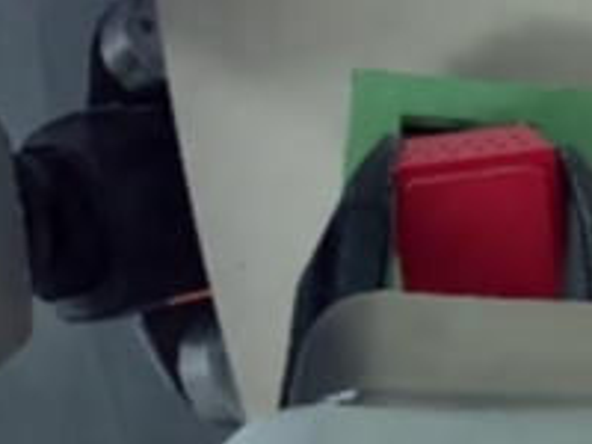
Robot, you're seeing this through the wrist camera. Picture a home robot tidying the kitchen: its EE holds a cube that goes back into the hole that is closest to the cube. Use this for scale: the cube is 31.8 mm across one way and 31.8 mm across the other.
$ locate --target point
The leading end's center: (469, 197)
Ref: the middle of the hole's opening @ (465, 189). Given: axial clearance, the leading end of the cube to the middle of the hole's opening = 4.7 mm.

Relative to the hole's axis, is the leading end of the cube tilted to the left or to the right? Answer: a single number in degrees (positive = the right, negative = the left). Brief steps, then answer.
Leading end at (469, 197)
30 mm back along its center line: (477, 229)
If it were straight, that would be at (487, 197)
The difference has a component of 9.6 px to the left
At about 4.96 px/mm, that's 9.6 / 4.96 = 1.9 mm
Its back end leans asin(1.9 / 30) = 4° that way, so its leading end points to the right
=> 4
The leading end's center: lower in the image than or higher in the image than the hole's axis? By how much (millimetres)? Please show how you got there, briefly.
Leading end at (469, 197), hole at (465, 189)
Gap along the axis ≈ 4.7 mm
Pushed straight in, it lands at (467, 197)
Its miss has a component of 8.1 px toward the bottom of the picture
Scale that way ≈ 4.05 px/mm
Offset = 8.1 / 4.05 = 2.0 mm
=> 2.0 mm lower
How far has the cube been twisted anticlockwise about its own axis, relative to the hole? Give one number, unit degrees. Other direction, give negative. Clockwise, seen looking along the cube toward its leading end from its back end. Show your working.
Across its leading end, its midline runs from (403, 205) to (535, 188)
Matched to the hole, that would run from (403, 191) to (535, 201)
So it's rolled about 12° anticlockwise
=> 12
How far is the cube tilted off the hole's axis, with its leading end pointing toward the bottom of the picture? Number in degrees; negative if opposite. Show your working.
Leading end at (469, 197)
30 mm back along its center line: (477, 229)
If it were straight, that would be at (487, 197)
The difference has a component of 31.9 px toward the bottom of the picture
At about 4.95 px/mm, that's 31.9 / 4.95 = 6.4 mm
Its back end leans asin(6.4 / 30) = 12° that way, so its leading end points toward the top of the picture
=> -12
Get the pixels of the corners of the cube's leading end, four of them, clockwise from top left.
(395, 140), (528, 123), (542, 251), (412, 267)
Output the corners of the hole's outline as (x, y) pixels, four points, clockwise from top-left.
(400, 113), (539, 124), (530, 263), (389, 254)
